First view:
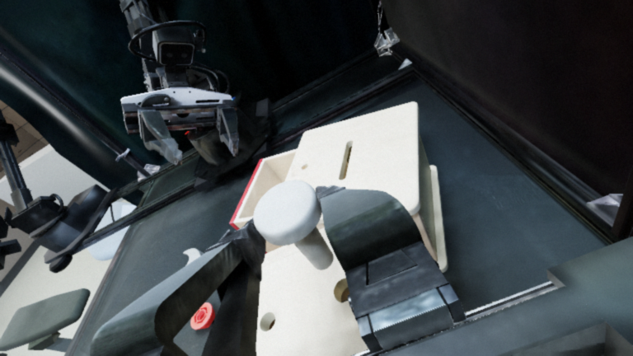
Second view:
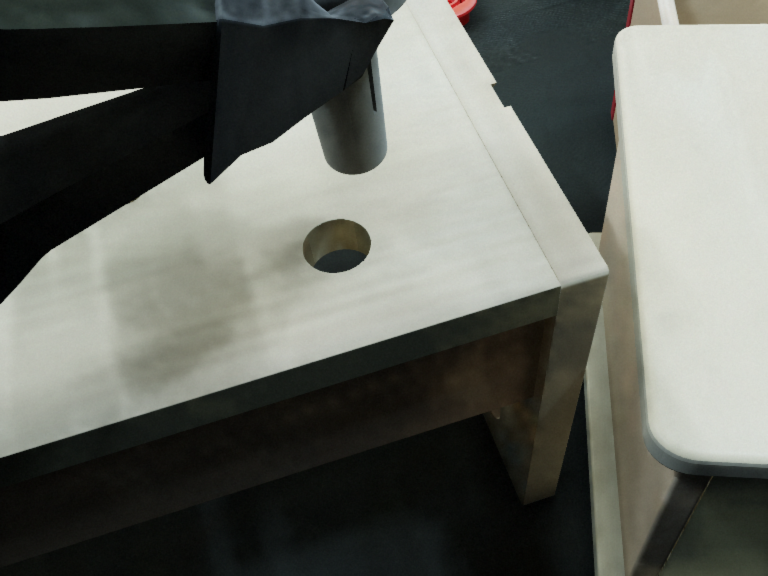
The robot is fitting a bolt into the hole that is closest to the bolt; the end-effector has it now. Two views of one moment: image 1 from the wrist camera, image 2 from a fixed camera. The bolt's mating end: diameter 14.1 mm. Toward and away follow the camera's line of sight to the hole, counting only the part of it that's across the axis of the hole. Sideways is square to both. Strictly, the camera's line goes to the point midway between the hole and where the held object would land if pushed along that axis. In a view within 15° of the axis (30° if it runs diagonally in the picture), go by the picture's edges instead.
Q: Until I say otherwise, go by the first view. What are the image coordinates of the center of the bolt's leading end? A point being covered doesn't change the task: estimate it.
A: [323, 259]
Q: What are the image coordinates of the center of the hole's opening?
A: [345, 290]
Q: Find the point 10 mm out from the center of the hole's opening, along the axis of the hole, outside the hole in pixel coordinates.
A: [339, 283]
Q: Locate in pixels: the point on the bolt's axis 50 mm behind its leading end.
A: [287, 211]
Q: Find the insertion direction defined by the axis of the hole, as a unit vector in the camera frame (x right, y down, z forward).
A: [0.45, 0.66, 0.60]
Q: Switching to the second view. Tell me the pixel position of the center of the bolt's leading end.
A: [355, 150]
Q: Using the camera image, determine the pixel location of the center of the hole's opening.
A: [336, 245]
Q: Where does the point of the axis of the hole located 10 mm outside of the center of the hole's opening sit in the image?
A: [330, 217]
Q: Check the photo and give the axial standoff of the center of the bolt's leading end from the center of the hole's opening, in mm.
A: 27 mm
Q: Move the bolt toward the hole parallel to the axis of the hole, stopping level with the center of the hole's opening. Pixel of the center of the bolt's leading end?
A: [368, 231]
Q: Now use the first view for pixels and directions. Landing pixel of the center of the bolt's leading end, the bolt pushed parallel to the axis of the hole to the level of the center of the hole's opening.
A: [340, 279]
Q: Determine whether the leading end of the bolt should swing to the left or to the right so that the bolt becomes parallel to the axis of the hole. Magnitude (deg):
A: right, 3°
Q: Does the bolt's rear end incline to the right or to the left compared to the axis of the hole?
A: right
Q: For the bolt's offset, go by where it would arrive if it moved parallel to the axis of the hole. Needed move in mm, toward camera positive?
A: 8 mm
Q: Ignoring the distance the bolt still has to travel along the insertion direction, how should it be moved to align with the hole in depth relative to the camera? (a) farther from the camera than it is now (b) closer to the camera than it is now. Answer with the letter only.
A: b
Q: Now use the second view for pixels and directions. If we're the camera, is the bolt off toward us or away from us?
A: away from us
